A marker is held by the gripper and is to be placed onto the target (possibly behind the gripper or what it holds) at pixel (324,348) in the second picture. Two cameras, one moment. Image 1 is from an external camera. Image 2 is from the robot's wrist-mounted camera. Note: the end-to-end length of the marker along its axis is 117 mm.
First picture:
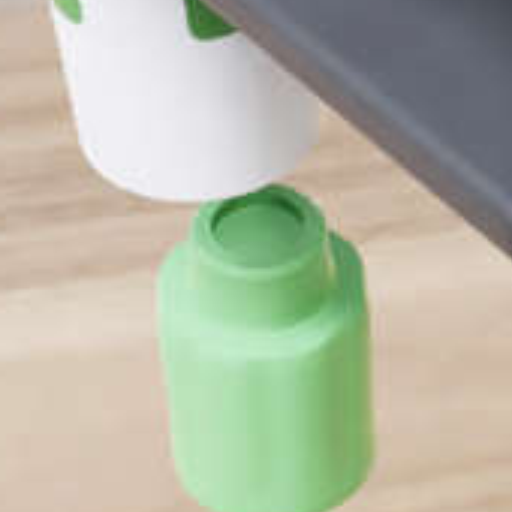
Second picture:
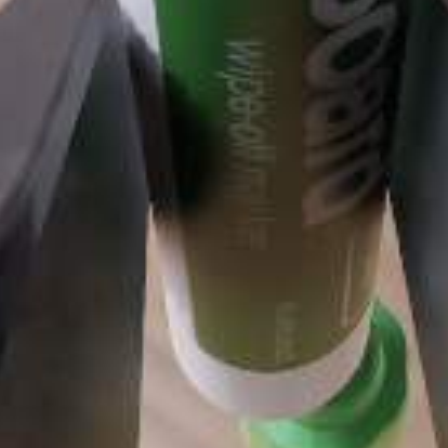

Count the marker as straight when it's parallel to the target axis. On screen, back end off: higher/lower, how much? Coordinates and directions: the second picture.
Higher, 5°

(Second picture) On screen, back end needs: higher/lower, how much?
Lower, 5°

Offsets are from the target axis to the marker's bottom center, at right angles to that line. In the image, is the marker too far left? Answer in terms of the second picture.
Yes
